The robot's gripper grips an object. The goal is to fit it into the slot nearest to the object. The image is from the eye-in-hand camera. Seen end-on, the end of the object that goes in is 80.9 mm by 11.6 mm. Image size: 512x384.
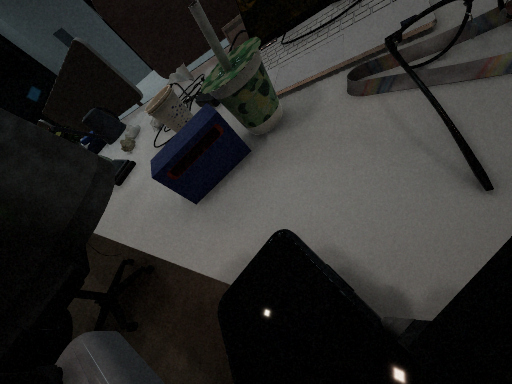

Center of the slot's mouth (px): (195, 152)
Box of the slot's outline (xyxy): [170, 128, 220, 175]
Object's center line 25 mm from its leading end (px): (265, 292)
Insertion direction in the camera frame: [-0.43, -0.53, 0.73]
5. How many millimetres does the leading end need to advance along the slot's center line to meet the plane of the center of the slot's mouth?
Can't tell exactly from this far: roughly 152 to 180 mm. A closer look would help.
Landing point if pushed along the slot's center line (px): (201, 167)
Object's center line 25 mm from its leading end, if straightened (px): (266, 296)
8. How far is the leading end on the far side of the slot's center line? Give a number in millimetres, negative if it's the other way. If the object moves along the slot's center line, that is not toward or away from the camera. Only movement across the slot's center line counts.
+22.3
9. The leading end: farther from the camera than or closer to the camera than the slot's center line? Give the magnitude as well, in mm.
22.3 mm farther
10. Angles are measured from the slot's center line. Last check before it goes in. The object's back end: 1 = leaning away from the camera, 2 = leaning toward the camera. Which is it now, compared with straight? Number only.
2
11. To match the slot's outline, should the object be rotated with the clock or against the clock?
with
